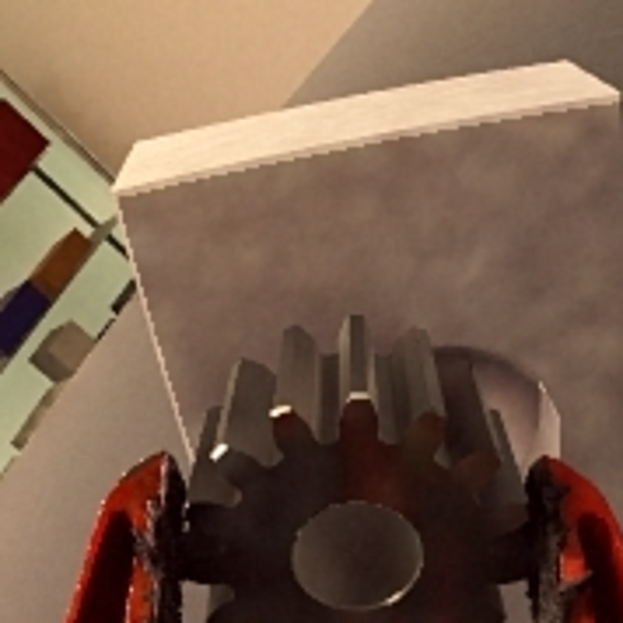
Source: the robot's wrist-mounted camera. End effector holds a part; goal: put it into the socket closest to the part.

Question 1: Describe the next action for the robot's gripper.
Swing the part's back end 3° right and 4° to the far side, pivoting on its leading end. Shift the part 14.1 mm right and 28.3 mm to the far side. Then slide it straight in.
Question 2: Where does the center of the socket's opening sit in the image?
(443, 455)
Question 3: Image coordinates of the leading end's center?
(353, 456)
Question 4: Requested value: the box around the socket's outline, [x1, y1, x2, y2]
[323, 347, 560, 552]
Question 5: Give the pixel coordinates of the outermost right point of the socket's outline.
(560, 426)
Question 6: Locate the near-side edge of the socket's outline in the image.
(420, 349)
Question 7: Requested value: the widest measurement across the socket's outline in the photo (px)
241 px
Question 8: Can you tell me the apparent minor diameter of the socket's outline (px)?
202 px
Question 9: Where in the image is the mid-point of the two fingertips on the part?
(358, 486)
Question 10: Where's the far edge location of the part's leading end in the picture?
(386, 577)
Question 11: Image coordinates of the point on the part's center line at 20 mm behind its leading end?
(356, 535)
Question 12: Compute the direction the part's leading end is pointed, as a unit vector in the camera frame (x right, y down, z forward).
[-0.10, -0.44, 0.89]
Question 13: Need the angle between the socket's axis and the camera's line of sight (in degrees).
33°
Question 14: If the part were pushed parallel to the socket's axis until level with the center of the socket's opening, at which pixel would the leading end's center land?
(334, 340)
